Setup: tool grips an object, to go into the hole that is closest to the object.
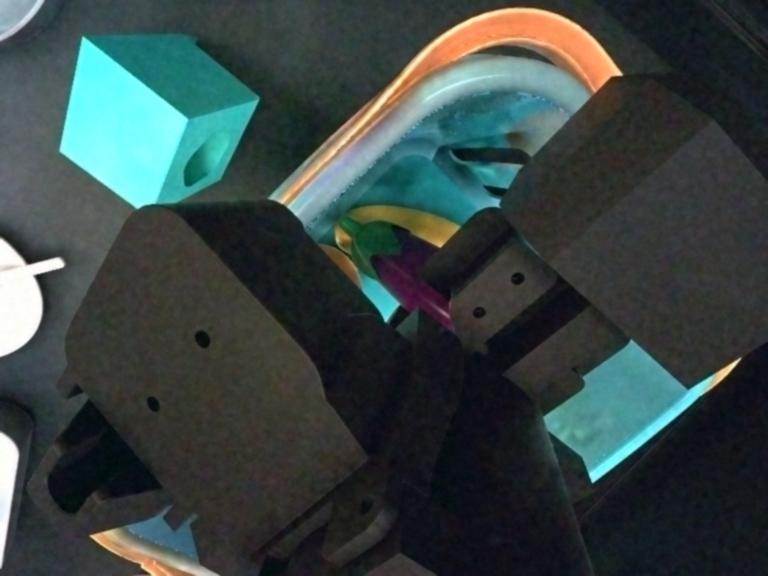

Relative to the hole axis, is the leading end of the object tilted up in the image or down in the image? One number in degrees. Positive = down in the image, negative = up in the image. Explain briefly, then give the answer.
Leading end at [341, 220]
30 mm back along its center line: [396, 259]
If it were straight, that would be at [393, 261]
The difference has a component of 3.4 px up in the image
At about 2.22 px/mm, that's 3.4 / 2.22 = 1.5 mm
Its back end leans asin(1.5 / 30) = 3° that way, so its leading end points down in the image
Answer: 3
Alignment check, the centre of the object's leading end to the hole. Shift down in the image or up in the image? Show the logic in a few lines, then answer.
Leading end at [341, 220], hole at [206, 158]
Gap along the axis ≈ 60.9 mm
Pushed straight in, it lands at [226, 129]
Its miss has a component of 35.4 px up in the image
Scale that way ≈ 2.35 px/mm
Offset = 35.4 / 2.35 = 15.1 mm
Answer: Down
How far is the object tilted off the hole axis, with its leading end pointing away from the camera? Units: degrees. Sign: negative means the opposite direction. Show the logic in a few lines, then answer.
If it were straight, the object would be seen about 88° from end-on
It's seen about 87° from end-on
Its back end leans 88 - 87 = 1° toward the camera, so its leading end points away from the camera
Answer: 1
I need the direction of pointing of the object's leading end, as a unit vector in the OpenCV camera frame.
[-0.81, -0.57, -0.12]
